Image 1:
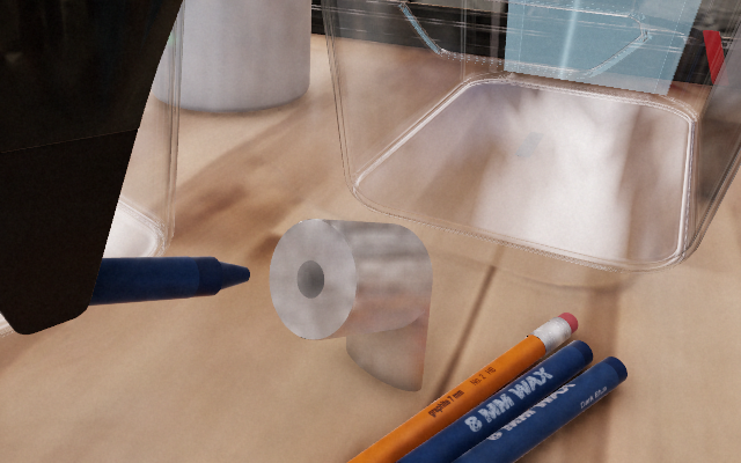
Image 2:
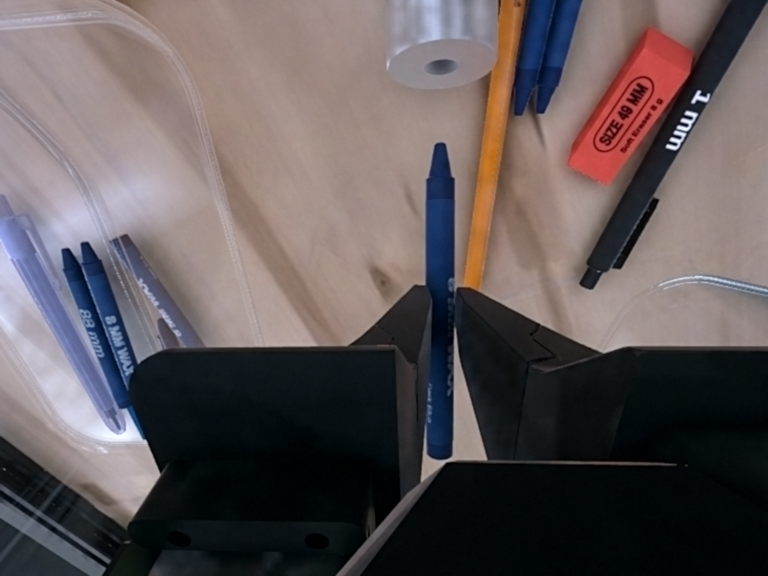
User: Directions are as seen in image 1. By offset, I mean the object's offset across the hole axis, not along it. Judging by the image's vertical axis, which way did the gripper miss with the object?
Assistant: Up

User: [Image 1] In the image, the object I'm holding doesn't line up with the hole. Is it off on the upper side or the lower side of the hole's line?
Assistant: upper

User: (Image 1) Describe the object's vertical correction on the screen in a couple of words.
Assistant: Move it down
